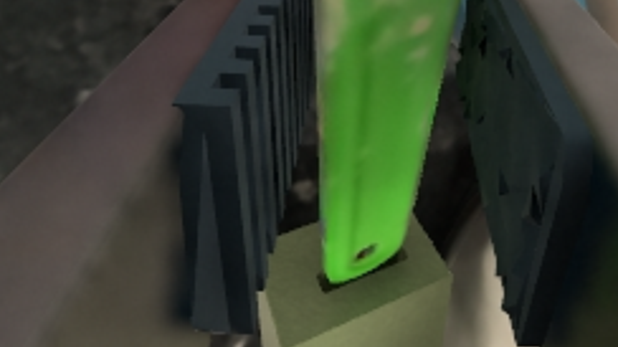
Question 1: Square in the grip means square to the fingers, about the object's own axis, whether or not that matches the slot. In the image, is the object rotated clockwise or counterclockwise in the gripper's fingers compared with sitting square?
counterclockwise
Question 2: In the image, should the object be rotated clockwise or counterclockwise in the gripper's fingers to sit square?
clockwise
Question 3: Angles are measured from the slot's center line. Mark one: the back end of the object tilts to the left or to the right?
right
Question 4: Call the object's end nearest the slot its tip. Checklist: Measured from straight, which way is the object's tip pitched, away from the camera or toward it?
The tip is pitched 14.2° away from the camera.
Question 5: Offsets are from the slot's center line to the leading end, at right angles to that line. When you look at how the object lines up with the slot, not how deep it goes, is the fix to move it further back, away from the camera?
Yes
